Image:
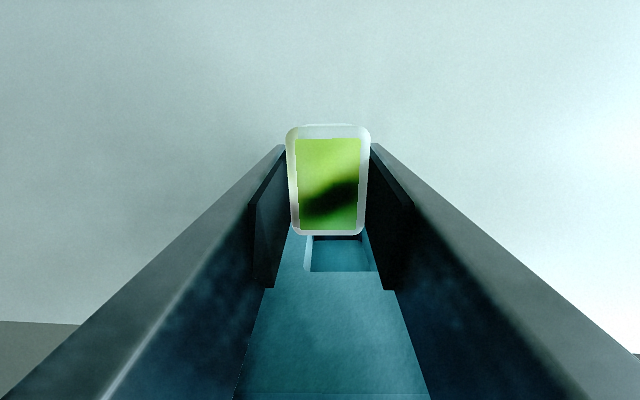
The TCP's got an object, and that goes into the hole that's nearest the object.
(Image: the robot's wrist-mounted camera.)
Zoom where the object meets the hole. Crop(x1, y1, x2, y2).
crop(220, 70, 450, 300)
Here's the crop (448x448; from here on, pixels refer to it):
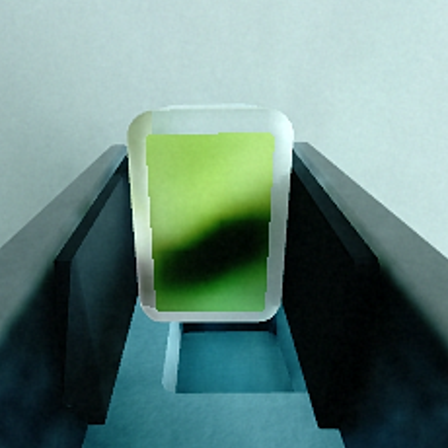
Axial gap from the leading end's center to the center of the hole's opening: 10 mm
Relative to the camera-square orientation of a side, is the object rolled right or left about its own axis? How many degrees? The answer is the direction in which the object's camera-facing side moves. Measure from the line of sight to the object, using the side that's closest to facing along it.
Right, 0.4°
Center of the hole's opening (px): x=235, y=313
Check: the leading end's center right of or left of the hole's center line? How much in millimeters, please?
Left, 7 mm
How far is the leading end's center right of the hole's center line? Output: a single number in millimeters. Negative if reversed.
-7
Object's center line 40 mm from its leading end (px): x=208, y=121
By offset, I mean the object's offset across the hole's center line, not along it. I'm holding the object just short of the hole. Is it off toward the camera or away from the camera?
It's off away from the camera.
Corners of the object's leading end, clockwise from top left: x=169, y=236, x=247, y=236, x=275, y=326, x=146, y=326
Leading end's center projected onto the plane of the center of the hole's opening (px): x=209, y=303
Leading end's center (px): x=209, y=270
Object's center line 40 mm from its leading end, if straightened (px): x=207, y=121
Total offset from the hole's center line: 9 mm
